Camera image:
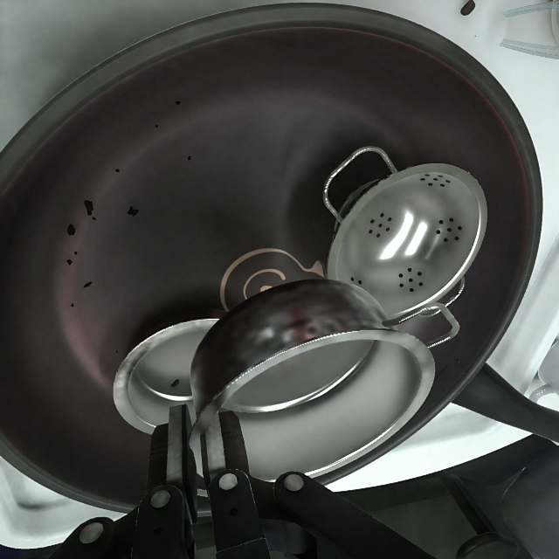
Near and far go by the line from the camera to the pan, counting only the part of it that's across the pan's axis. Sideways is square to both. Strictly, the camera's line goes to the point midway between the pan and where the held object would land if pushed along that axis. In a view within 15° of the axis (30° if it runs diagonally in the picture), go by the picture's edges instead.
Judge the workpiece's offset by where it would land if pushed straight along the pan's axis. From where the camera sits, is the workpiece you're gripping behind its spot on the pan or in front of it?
In front

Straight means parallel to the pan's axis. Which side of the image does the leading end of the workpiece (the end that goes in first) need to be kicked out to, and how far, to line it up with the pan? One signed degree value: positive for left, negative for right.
3°

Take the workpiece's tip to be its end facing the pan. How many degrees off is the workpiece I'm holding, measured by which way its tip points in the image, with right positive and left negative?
3°

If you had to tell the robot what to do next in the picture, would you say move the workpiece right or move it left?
I'd say move it right.

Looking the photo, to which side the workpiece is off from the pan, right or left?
Left

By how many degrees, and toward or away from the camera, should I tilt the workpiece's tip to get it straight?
6 degrees, away from the camera.

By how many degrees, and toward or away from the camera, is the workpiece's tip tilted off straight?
6 degrees, toward the camera.

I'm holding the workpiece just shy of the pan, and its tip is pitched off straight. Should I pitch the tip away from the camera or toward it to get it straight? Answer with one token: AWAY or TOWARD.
AWAY
